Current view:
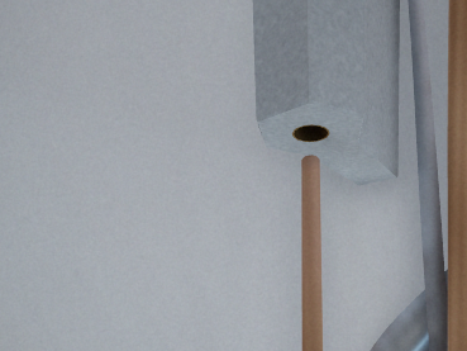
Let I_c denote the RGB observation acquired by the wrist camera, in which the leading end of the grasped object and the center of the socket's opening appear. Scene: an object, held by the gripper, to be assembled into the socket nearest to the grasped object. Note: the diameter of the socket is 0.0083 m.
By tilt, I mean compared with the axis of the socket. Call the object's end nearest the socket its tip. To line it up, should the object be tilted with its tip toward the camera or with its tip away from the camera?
Tilt it 6° with its tip away from the camera.
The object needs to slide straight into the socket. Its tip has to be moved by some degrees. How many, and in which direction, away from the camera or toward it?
6 degrees, away from the camera.
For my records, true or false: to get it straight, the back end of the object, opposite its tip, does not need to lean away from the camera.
True
